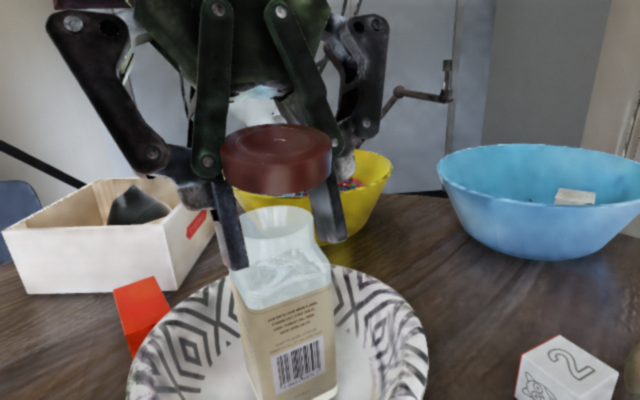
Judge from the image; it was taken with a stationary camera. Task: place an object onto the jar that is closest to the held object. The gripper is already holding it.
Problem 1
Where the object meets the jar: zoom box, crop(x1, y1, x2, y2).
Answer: crop(200, 60, 400, 260)
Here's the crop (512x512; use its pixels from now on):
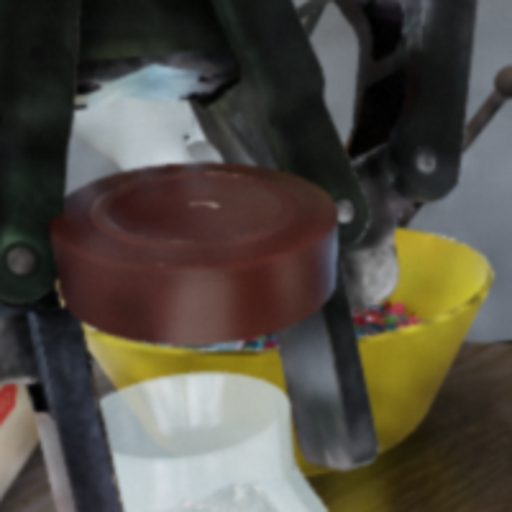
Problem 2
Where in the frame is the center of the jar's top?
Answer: (184, 413)
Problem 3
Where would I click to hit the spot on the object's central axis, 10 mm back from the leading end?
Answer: (196, 221)
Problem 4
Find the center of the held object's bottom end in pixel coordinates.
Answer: (199, 278)
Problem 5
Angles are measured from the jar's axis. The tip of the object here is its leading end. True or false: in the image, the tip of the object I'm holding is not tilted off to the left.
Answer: False
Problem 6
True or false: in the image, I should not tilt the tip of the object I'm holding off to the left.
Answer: True
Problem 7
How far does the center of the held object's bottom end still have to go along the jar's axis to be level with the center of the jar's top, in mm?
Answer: 27.8 mm
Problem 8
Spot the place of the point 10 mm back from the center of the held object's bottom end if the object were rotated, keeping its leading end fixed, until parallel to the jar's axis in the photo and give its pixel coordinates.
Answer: (192, 218)
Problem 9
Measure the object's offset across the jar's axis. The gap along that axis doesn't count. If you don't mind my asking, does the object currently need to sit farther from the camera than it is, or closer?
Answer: farther
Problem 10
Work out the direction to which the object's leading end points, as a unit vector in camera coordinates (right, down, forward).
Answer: [-0.01, 0.86, 0.51]
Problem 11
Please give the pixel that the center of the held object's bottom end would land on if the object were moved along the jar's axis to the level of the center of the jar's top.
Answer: (216, 432)
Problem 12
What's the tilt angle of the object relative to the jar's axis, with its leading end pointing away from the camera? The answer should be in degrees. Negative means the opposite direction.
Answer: 9
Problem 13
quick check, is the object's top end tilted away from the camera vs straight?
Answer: no
